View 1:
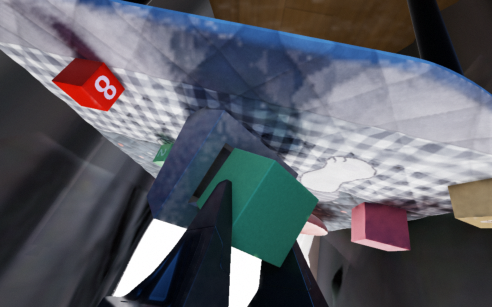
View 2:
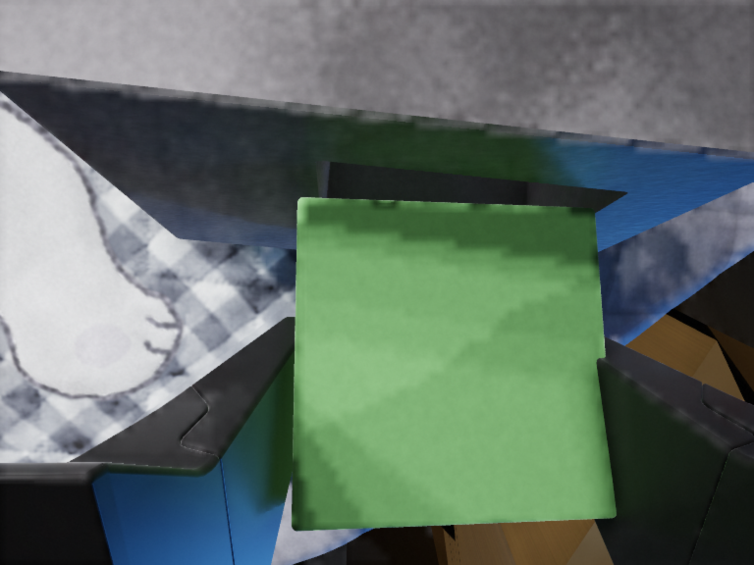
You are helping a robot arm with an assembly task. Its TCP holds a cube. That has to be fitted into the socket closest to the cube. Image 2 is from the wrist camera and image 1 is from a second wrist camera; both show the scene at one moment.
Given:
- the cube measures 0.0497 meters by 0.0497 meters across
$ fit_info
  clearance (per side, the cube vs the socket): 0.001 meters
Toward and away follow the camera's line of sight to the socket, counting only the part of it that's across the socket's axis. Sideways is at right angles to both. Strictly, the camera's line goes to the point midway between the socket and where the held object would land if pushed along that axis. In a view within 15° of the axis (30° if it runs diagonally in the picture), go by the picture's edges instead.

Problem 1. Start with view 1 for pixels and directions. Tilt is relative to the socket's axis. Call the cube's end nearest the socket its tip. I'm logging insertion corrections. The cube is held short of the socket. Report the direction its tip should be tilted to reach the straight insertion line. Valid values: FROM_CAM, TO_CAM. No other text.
TO_CAM

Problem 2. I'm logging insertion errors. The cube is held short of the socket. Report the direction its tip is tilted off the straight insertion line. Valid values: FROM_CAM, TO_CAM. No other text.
FROM_CAM

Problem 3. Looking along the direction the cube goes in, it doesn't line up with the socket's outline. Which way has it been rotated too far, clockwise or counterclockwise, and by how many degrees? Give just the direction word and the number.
clockwise 3

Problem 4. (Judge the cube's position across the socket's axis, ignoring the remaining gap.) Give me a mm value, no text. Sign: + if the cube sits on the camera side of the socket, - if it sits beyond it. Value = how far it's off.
-5

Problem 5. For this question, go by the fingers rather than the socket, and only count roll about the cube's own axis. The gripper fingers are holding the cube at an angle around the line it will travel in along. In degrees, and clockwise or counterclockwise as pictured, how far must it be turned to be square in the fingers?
5 degrees, counterclockwise

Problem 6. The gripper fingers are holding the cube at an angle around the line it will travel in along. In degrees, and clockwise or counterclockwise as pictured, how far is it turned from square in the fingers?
5 degrees, clockwise

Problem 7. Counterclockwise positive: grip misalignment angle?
-5°
